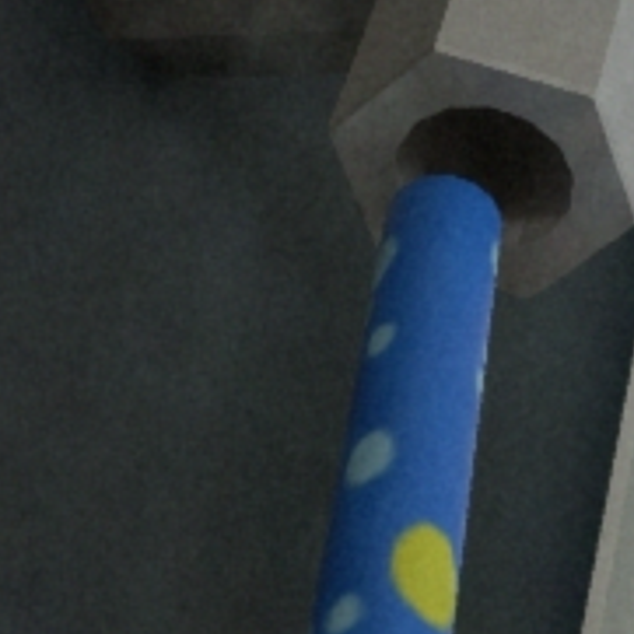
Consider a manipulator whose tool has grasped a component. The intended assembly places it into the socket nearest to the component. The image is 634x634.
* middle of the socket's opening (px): [483, 178]
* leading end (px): [443, 223]
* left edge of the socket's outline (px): [395, 151]
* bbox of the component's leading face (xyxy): [384, 173, 502, 271]
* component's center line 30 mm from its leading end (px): [394, 540]
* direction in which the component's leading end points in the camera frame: [-0.04, -0.53, 0.84]
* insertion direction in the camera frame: [0.09, -0.62, 0.78]
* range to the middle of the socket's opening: 17.3 cm
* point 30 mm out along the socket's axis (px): [374, 534]
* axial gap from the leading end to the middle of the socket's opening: 3 mm
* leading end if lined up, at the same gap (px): [475, 206]
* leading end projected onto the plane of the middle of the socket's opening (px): [452, 195]
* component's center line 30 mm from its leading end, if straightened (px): [327, 588]
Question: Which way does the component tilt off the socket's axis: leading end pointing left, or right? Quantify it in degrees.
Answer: left, 5°
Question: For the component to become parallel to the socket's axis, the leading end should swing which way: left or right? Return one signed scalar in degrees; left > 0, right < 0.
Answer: -5
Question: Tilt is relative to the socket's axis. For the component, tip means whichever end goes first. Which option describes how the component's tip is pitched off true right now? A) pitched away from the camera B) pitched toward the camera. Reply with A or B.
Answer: A
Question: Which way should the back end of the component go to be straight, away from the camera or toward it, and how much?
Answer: Away from the camera, 8 degrees.
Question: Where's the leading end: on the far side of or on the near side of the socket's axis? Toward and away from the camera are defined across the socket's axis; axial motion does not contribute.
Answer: far side
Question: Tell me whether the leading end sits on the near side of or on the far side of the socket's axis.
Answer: far side
